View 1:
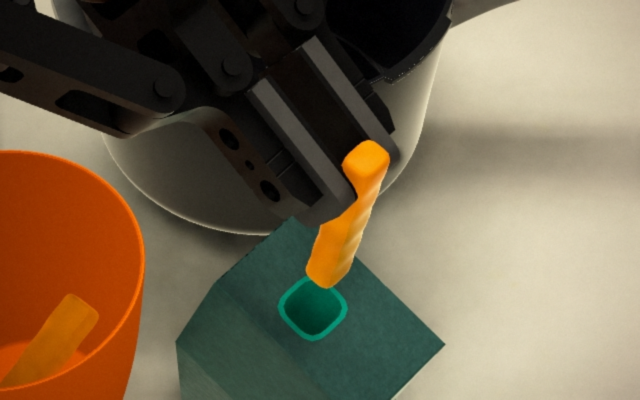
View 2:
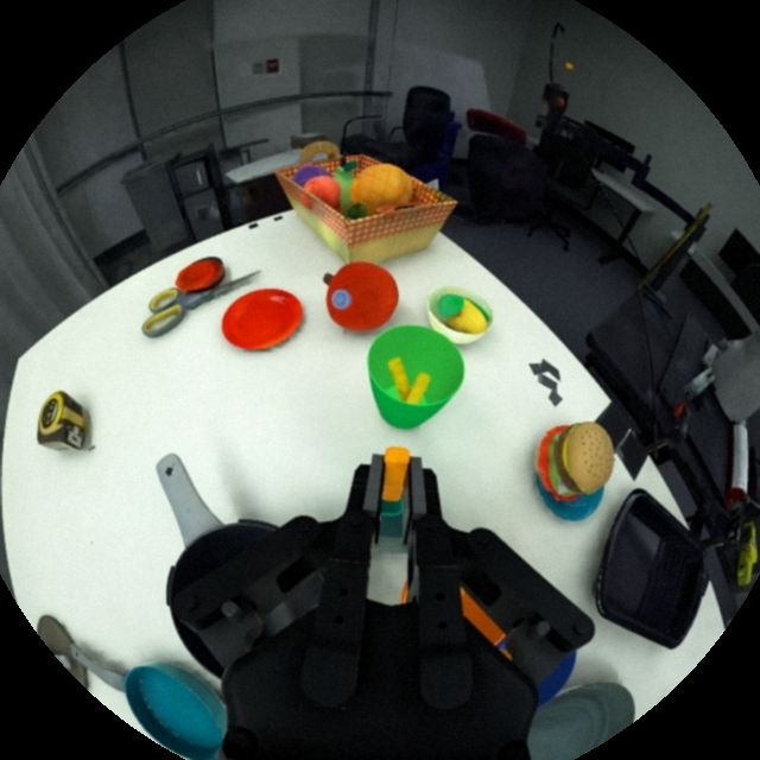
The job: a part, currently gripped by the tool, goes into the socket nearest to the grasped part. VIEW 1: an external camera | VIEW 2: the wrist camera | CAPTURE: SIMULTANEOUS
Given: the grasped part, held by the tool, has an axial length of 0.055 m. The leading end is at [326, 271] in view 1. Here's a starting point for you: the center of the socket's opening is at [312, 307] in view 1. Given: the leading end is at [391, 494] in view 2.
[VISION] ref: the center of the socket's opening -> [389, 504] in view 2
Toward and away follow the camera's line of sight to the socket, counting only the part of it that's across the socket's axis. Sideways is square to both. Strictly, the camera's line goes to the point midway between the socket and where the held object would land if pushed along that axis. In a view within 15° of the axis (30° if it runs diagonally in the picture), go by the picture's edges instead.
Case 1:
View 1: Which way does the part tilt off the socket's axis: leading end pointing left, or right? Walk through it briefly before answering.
Leading end at [326, 271]
50 mm back along its center line: [363, 168]
If it were straight, that would be at [395, 180]
The difference has a component of 32.5 px left
At about 4.13 px/mm, that's 32.5 / 4.13 = 7.9 mm
Its back end leans asin(7.9 / 50) = 9° that way, so its leading end points right
=> right
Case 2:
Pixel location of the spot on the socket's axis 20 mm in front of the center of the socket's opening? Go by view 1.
[337, 275]
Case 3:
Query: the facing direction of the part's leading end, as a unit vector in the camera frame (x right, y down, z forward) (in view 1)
[-0.18, 0.53, 0.83]
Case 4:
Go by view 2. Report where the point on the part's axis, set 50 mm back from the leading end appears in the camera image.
[397, 458]
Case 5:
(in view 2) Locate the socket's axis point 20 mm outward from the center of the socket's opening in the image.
[389, 490]
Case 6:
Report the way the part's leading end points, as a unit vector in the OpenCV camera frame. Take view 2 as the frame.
[-0.02, 0.66, 0.75]
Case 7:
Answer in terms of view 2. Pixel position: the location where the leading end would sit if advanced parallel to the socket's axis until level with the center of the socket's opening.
[391, 508]
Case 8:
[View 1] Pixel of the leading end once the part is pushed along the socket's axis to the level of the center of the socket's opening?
[302, 303]
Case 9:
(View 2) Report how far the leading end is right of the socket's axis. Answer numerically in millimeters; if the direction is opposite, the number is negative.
+1.2
